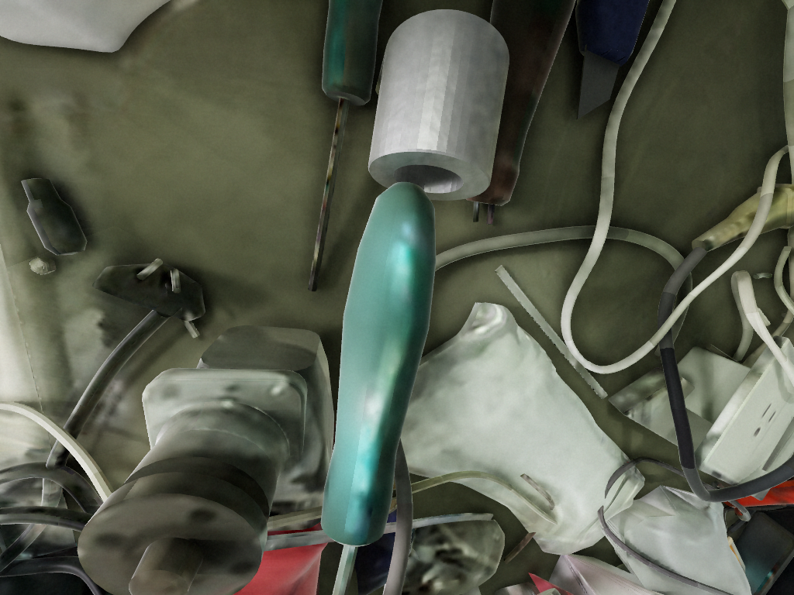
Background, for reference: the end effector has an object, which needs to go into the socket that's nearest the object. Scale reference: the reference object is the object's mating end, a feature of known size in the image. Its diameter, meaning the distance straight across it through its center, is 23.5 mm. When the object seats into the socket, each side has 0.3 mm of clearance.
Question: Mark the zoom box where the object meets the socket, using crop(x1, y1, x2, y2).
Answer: crop(250, 30, 610, 390)
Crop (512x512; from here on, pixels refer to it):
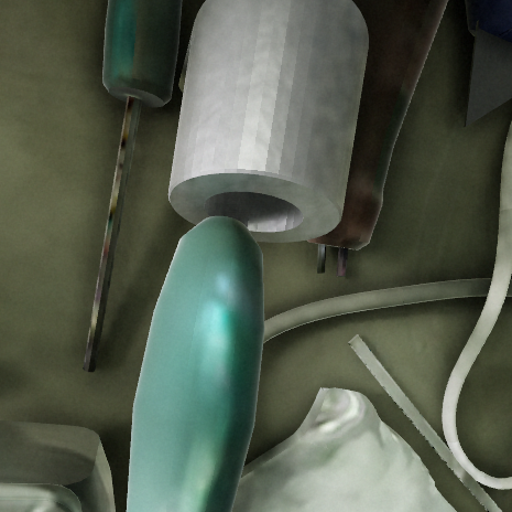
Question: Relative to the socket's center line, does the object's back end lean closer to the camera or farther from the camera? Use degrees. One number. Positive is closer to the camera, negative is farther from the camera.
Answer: 10
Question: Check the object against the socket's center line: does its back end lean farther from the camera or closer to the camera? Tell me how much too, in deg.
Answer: closer, 10°
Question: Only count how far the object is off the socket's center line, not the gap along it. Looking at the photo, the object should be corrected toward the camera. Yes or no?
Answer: Yes
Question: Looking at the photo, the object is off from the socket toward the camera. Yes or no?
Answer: No
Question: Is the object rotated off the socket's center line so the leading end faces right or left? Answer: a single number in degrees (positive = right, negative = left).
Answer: 1
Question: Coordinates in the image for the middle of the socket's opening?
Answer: (252, 214)
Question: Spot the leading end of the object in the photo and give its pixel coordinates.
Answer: (227, 224)
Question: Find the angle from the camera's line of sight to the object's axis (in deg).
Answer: 61°
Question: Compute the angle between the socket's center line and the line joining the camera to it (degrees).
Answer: 69°
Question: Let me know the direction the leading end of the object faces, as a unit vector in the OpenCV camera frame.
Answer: [0.18, -0.97, 0.16]
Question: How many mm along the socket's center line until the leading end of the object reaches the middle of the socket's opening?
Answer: 1.4 mm
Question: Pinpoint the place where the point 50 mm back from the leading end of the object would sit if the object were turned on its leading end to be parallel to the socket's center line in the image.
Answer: (197, 417)
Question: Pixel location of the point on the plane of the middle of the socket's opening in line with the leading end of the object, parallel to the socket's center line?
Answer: (227, 219)
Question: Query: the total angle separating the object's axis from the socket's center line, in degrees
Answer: 10°
